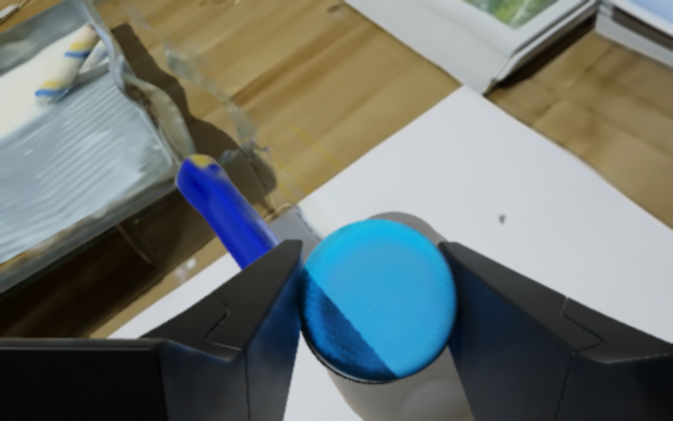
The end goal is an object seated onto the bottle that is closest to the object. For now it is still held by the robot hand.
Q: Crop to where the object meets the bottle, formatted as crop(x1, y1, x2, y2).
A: crop(150, 61, 510, 421)
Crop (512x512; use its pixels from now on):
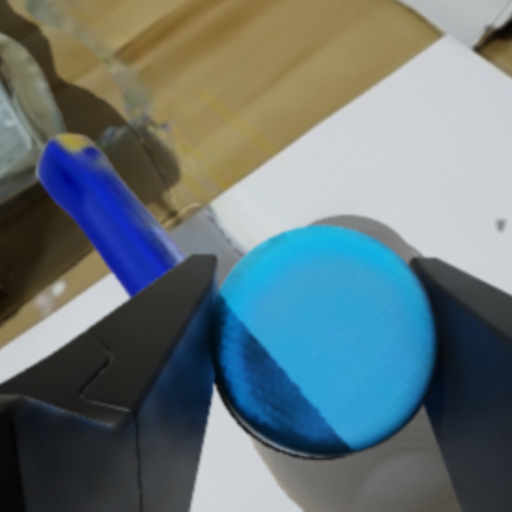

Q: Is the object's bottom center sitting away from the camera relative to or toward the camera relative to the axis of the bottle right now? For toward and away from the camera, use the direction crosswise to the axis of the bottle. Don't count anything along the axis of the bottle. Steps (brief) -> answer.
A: Bottom at [313, 350], bottle at [342, 277]
Gap along the axis ≈ 8.2 mm
Pushed straight on, it lands at [320, 368]
Its miss has a component of 80.3 px toward the camera
Scale that way ≈ 5.49 px/mm
Offset = 80.3 / 5.49 = 14.6 mm
So: Toward

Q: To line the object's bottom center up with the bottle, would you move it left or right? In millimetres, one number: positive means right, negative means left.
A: 8.1

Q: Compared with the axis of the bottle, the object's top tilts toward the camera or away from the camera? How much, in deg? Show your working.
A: Bottom at [313, 350]
10 mm back along its center line: [321, 340]
If it were straight, that would be at [303, 325]
The difference has a component of 17.6 px toward the camera
At about 6.62 px/mm, that's 17.6 / 6.62 = 2.7 mm
Its top leans asin(2.7 / 10) = 16° that way, so its bottom points away from the camera
So: Toward, 16°

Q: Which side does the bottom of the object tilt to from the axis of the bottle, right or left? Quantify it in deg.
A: Left, 11°

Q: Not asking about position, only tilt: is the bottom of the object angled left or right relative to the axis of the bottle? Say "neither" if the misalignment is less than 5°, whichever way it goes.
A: Left
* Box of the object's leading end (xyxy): [209, 251, 415, 459]
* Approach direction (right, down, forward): [0.20, 0.52, 0.83]
